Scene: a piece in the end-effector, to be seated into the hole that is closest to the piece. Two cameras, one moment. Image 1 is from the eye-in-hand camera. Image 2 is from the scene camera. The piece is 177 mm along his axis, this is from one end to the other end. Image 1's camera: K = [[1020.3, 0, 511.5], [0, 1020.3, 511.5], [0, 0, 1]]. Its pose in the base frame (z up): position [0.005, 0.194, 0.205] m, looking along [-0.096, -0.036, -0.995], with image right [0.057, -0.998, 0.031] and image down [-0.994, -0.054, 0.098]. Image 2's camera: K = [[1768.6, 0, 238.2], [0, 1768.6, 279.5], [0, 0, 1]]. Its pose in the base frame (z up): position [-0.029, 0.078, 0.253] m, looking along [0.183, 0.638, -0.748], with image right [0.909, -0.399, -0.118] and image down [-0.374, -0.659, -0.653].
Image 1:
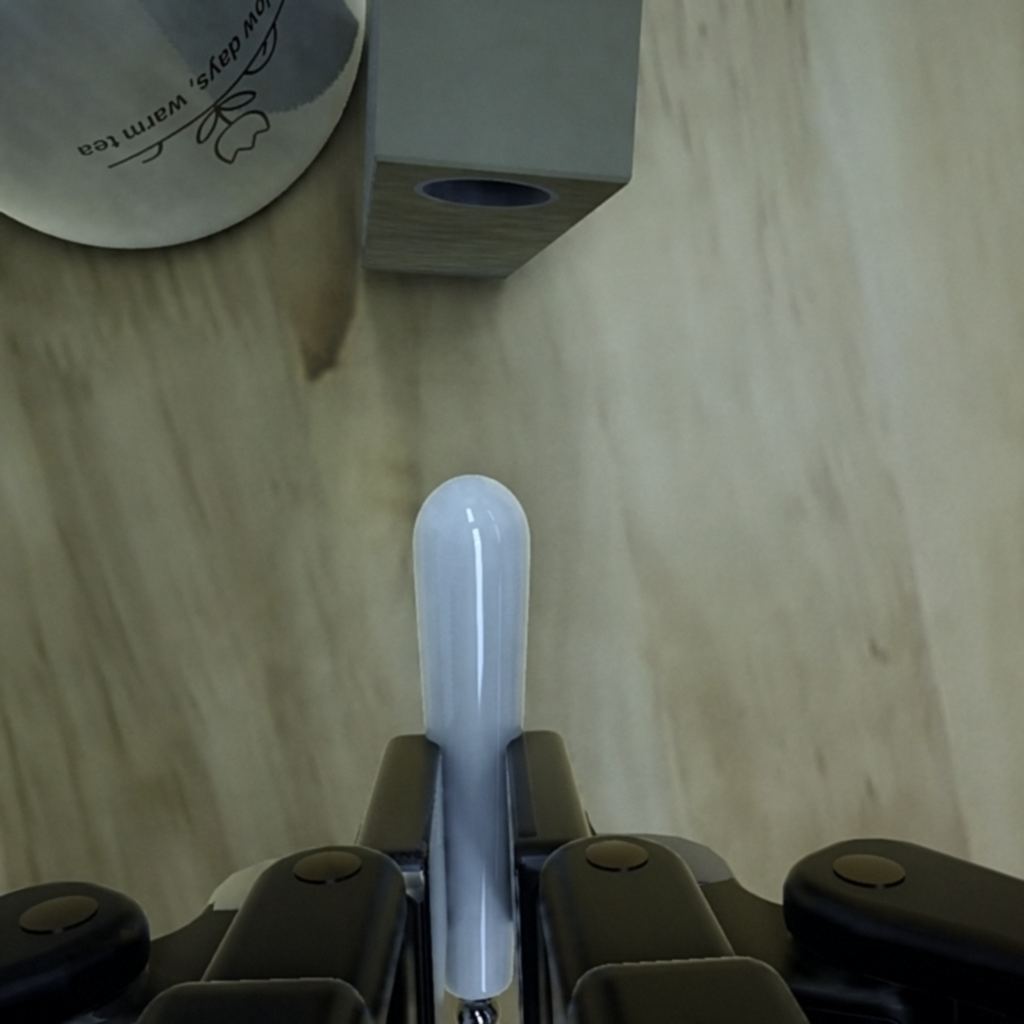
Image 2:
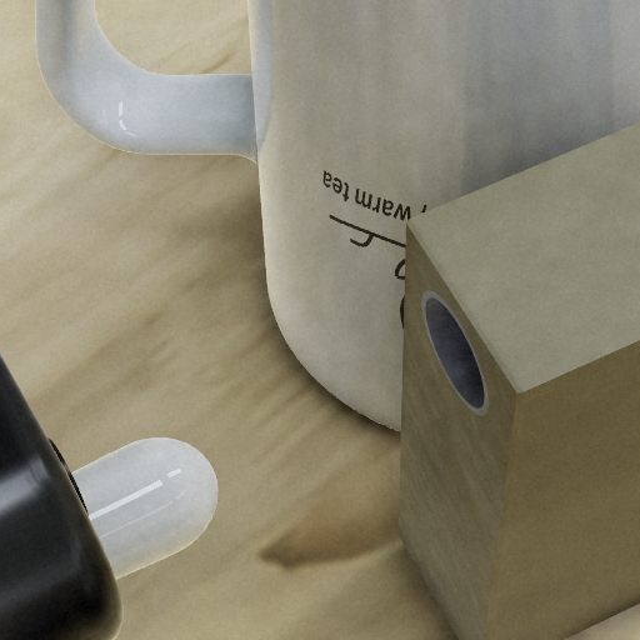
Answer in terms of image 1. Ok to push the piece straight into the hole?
Not yet. Tilt the piece's back end 3.3° left and 2.6° farther from the camera, pivoting on its leading end. Move the piece 2.4 mm closer to the camera. Then push it straight in.
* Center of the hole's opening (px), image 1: x=486, y=193
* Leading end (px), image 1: x=471, y=475
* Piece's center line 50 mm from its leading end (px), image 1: x=476, y=896
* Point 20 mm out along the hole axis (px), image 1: x=478, y=375
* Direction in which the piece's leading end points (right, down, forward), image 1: [-0.01, -1.00, -0.05]
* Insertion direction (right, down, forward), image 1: [0.05, -0.99, -0.10]
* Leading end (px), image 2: x=212, y=469
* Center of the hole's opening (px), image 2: x=454, y=353
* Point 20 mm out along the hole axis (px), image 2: x=300, y=420
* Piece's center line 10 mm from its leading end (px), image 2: x=133, y=506
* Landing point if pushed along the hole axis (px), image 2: x=453, y=363
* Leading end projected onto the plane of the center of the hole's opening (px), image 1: x=483, y=198
